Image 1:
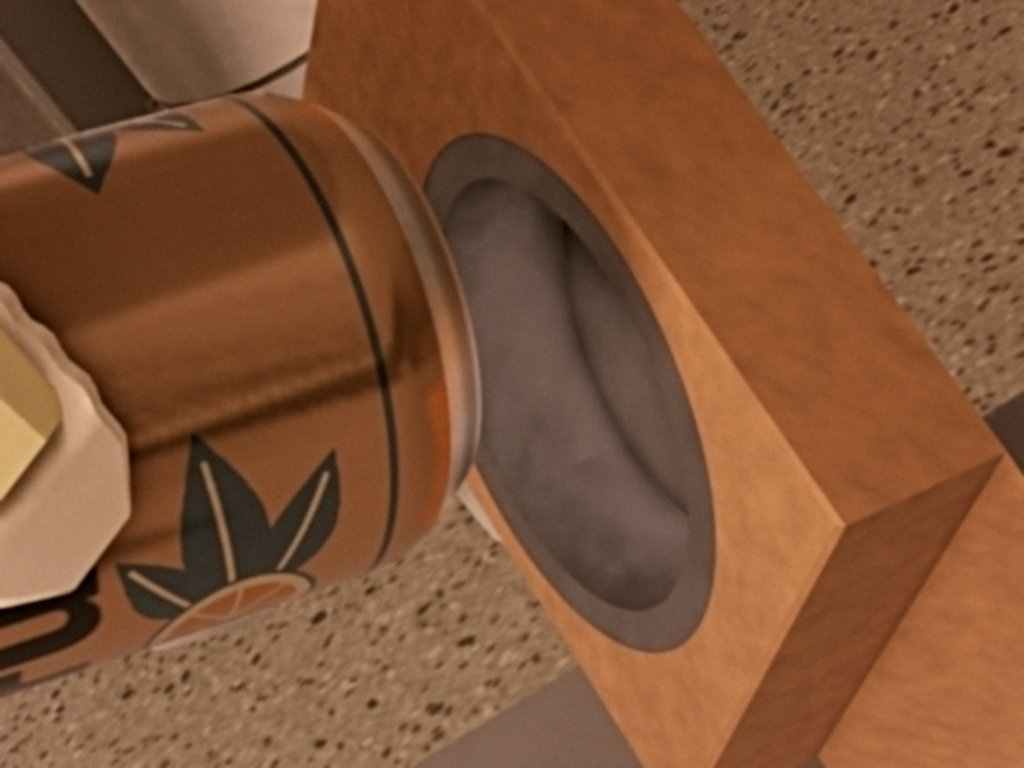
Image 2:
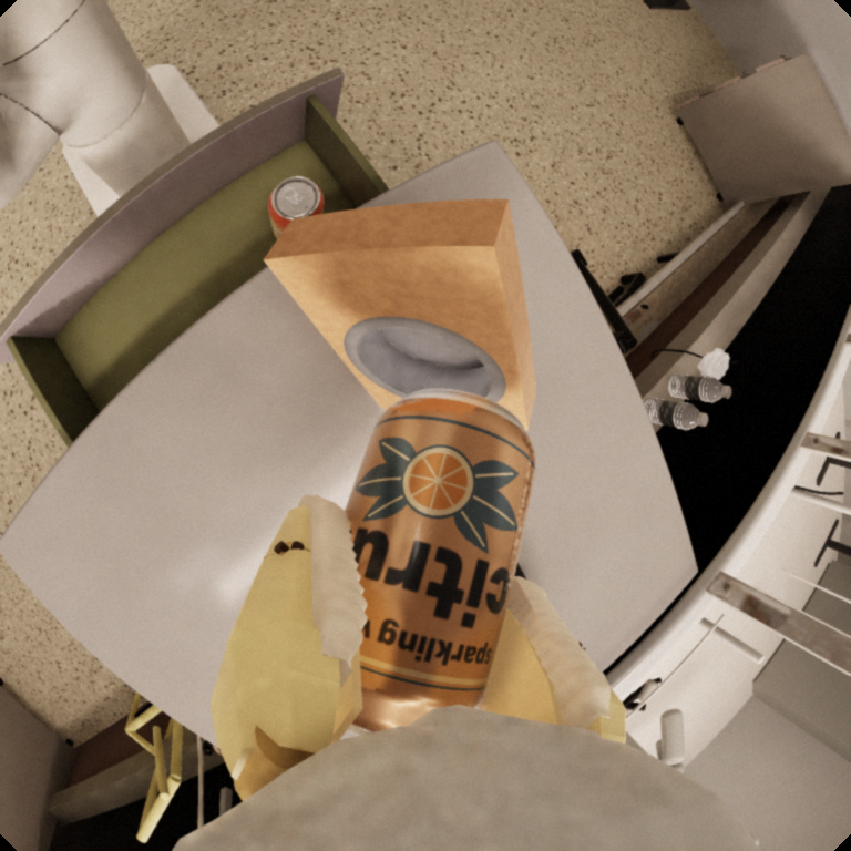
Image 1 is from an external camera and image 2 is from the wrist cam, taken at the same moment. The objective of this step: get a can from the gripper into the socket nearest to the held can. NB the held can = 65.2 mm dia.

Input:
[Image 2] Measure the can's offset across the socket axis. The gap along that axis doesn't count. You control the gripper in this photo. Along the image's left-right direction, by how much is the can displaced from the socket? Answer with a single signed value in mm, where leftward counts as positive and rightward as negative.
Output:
-23 mm

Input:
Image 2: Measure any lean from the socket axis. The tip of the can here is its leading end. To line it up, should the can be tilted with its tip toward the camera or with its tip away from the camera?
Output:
Tilt it 4° with its tip toward the camera.

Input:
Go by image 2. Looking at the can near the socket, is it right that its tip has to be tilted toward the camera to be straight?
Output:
Yes

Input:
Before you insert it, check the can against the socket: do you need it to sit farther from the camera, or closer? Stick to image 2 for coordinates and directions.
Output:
Farther

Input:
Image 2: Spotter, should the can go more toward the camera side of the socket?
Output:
No

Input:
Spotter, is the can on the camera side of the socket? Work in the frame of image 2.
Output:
Yes
